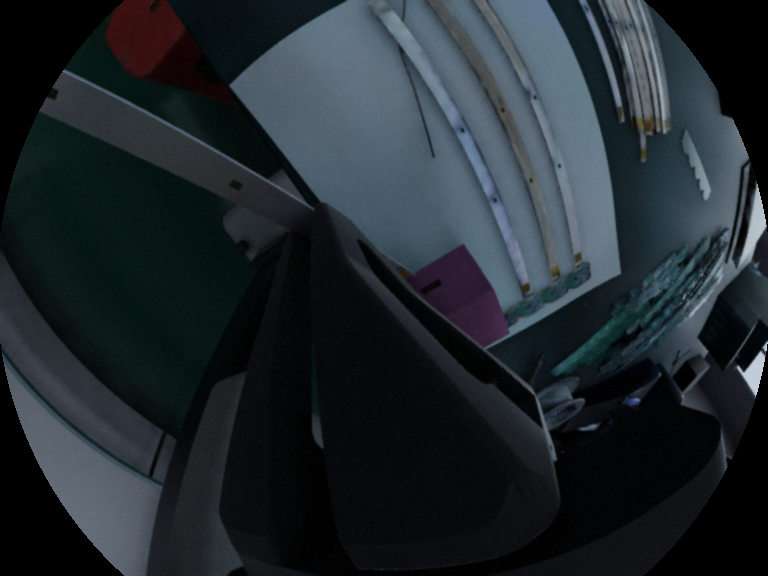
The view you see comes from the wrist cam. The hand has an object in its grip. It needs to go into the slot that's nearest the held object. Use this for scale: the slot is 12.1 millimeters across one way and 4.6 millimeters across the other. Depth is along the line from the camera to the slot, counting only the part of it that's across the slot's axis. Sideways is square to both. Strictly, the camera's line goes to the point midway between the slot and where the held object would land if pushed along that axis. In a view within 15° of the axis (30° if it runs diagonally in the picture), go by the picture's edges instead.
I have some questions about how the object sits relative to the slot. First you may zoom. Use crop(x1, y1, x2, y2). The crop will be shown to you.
crop(380, 260, 480, 360)
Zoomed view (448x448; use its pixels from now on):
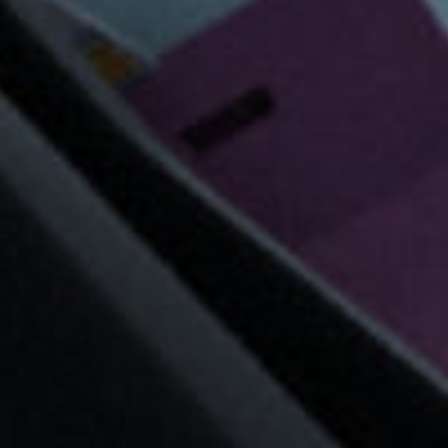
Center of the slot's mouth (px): (227, 121)
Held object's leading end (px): (123, 87)
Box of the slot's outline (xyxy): [177, 82, 278, 161]
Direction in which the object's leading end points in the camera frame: [0.49, 0.21, 0.85]
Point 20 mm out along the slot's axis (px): (150, 21)
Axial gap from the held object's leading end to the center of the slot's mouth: 13.7 mm
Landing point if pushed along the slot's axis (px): (177, 150)
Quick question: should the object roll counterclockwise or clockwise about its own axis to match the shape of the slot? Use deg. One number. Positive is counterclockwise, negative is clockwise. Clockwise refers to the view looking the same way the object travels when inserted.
-3
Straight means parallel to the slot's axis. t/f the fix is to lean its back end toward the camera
false
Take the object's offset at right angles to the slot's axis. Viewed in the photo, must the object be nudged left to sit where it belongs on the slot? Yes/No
No
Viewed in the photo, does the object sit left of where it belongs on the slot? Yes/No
Yes
